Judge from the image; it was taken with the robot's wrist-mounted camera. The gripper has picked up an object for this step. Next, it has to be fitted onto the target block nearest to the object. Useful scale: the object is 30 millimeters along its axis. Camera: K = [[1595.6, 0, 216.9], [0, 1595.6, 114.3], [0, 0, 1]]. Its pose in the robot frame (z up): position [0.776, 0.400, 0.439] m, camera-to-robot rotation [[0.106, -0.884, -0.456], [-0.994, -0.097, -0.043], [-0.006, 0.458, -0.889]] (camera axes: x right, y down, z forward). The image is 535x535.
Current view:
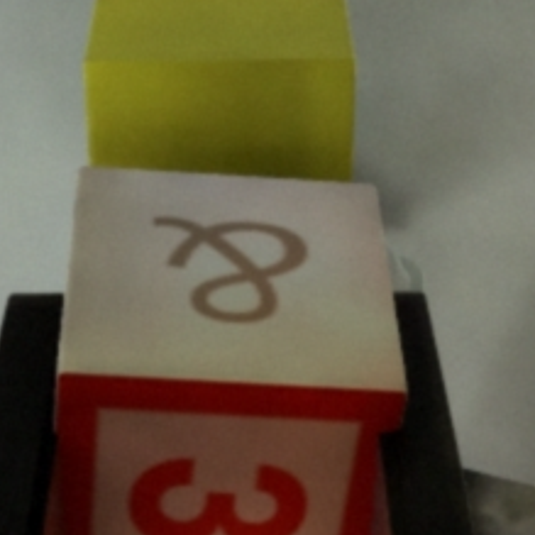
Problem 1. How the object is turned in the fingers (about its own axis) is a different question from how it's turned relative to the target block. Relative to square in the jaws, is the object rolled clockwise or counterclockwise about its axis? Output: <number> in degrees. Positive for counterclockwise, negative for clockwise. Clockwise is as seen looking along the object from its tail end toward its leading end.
-5

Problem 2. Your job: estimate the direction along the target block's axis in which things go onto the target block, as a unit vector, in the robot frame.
[0.00, 0.00, -1.00]

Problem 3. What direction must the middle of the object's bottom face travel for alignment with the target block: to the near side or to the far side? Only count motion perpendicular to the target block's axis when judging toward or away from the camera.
near side

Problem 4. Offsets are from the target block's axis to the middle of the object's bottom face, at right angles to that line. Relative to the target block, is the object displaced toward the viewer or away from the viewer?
Away from the viewer

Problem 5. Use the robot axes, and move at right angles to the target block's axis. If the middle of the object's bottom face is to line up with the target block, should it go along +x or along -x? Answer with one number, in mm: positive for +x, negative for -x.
7.7

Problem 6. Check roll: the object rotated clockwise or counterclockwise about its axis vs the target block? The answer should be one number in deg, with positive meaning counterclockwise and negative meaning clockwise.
-6

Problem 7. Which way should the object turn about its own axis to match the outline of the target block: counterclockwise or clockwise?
counterclockwise

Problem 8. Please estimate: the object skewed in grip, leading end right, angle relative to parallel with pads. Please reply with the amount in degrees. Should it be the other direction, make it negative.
0

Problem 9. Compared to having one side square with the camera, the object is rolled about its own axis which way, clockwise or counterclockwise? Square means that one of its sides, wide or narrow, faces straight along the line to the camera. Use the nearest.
clockwise

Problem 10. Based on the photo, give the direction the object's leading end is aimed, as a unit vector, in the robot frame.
[0.13, 0.03, -0.99]

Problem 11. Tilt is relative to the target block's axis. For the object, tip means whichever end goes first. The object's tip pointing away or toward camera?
toward
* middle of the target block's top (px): (220, 179)
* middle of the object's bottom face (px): (215, 286)
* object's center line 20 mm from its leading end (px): (217, 423)
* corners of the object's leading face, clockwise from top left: (77, 162), (377, 181), (338, 396), (67, 381)
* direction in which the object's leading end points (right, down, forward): [-0.01, -0.57, 0.82]
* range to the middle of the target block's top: 17.3 cm
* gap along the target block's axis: 9.2 mm
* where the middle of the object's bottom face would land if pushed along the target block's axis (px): (216, 240)
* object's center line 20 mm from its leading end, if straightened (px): (213, 403)
